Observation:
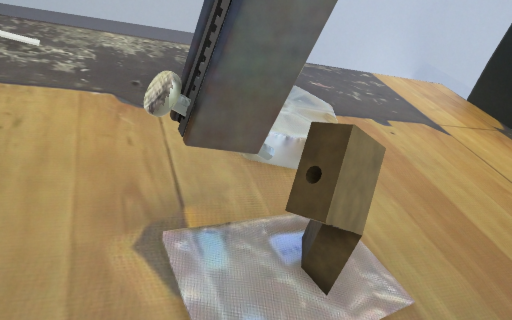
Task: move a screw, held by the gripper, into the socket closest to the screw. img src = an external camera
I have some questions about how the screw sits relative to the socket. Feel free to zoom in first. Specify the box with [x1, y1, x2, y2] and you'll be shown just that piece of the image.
[220, 100, 330, 210]
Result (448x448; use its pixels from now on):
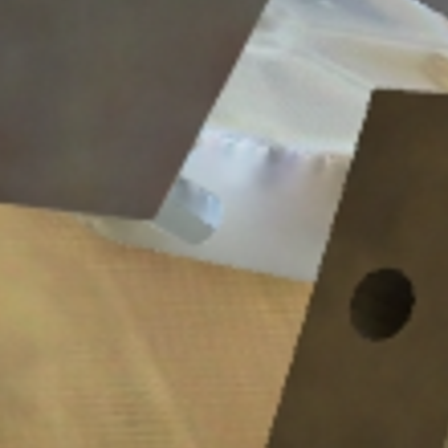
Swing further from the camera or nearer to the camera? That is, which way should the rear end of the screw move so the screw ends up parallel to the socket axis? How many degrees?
Hard to tell from this view: somewhere between 22 degrees nearer and 7 degrees further. A closer look or another angle would help.
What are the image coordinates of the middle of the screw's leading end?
(203, 220)
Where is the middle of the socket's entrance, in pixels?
(381, 304)
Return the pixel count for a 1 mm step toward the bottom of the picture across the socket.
10.7
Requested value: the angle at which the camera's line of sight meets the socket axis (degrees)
37
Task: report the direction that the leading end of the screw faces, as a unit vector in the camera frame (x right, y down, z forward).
[0.66, 0.35, 0.67]
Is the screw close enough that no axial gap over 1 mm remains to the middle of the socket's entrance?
No
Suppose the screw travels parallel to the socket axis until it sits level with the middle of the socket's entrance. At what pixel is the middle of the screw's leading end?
(380, 306)
